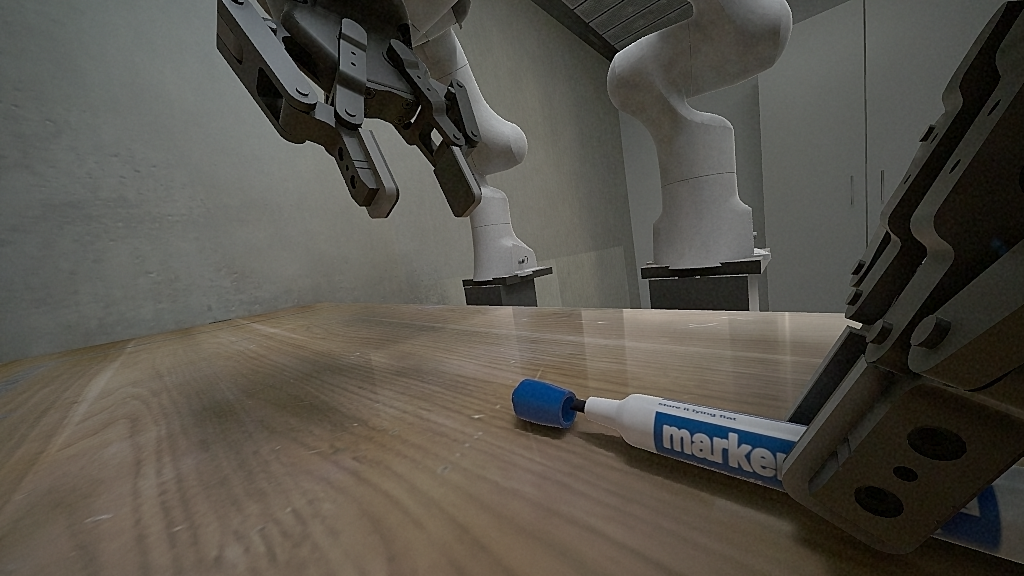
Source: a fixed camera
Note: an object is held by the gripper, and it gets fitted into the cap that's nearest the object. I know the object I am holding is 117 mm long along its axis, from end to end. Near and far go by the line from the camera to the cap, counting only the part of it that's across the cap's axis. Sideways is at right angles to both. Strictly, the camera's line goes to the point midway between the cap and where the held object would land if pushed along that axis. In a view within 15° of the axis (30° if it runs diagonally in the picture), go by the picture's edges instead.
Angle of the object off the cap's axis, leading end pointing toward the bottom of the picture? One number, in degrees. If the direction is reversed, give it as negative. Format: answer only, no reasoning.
0
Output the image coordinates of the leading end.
(570, 405)
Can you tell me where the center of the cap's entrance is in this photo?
(568, 409)
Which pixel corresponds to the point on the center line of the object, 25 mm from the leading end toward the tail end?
(629, 420)
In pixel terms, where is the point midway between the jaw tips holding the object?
(842, 460)
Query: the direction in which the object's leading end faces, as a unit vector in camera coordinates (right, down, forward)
[-0.75, 0.02, 0.66]
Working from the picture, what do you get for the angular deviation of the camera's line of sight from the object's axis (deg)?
60
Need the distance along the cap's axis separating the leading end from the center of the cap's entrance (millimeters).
0.8
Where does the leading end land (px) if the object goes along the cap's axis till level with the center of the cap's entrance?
(568, 405)
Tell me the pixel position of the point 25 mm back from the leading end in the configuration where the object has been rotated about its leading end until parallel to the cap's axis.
(629, 420)
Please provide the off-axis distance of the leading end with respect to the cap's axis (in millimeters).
1.8
